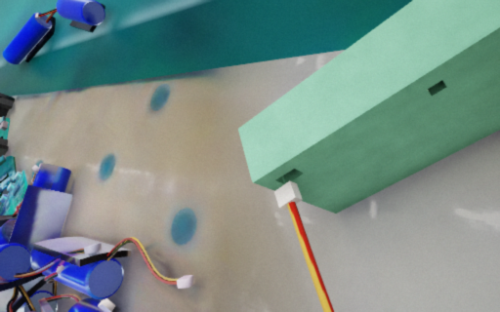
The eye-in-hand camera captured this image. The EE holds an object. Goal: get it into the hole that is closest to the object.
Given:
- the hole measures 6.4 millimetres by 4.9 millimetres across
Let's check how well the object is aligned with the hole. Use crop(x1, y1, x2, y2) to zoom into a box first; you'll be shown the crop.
crop(190, 130, 370, 310)
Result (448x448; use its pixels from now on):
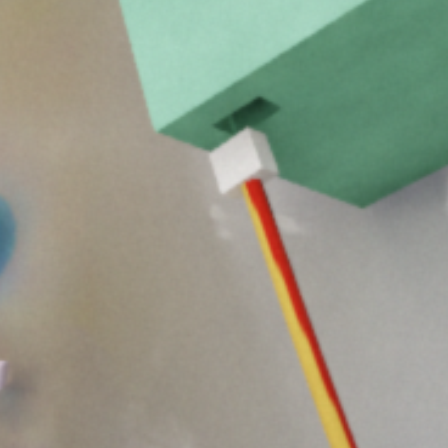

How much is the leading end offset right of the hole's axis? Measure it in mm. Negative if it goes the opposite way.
-1.8

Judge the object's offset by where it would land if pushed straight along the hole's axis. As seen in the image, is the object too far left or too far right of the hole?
Too far left
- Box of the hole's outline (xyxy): [212, 97, 280, 134]
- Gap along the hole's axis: 1.4 mm
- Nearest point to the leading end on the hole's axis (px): (251, 128)
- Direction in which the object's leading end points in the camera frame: [-0.17, -0.76, 0.63]

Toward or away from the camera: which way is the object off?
Away from the camera
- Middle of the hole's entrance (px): (247, 117)

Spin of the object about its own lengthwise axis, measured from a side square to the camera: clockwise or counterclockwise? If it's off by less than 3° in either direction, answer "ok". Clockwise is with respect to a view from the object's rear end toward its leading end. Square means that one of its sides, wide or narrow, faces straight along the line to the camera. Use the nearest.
Counterclockwise
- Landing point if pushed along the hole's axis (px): (234, 132)

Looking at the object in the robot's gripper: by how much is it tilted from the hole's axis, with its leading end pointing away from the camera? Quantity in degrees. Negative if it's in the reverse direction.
7

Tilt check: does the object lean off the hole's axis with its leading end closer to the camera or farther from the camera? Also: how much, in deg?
7° farther
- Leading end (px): (238, 143)
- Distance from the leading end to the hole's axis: 3.1 mm
